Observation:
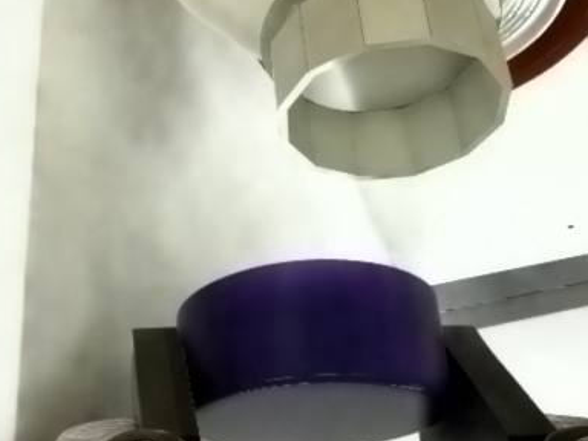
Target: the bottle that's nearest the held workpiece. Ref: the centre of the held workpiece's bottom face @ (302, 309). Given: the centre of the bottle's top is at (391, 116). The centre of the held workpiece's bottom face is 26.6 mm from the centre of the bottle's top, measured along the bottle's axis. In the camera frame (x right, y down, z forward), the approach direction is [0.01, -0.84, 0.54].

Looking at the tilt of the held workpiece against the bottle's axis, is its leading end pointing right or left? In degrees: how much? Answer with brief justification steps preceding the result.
Leading end at (302, 309)
10 mm back along its center line: (308, 371)
If it were straight, that would be at (308, 368)
The difference has a component of 0.9 px left
At about 6.66 px/mm, that's 0.9 / 6.66 = 0.1 mm
Its rear end leans asin(0.1 / 10) = 1° that way, so its leading end points right
Final answer: Right, 1°
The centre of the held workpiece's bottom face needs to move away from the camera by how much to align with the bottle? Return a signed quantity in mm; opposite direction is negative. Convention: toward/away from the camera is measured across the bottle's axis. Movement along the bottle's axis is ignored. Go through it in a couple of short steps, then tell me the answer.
Leading end at (302, 309), bottle at (391, 116)
Gap along the axis ≈ 26.6 mm
Pushed straight on, it lands at (287, 170)
Its miss has a component of 38.5 px away from the camera
Scale that way ≈ 3.52 px/mm
Offset = 38.5 / 3.52 = 10.9 mm
Final answer: -10.9
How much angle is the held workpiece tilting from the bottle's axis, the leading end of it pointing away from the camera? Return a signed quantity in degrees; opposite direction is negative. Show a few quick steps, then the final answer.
Leading end at (302, 309)
10 mm back along its center line: (308, 371)
If it were straight, that would be at (308, 368)
The difference has a component of 3.2 px away from the camera
At about 2.7 px/mm, that's 3.2 / 2.7 = 1.2 mm
Its rear end leans asin(1.2 / 10) = 7° that way, so its leading end points toward the camera
Final answer: -7
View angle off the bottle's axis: 54°
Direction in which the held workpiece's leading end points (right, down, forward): [-0.01, -0.90, 0.44]
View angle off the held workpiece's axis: 70°
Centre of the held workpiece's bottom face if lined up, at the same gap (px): (417, 262)
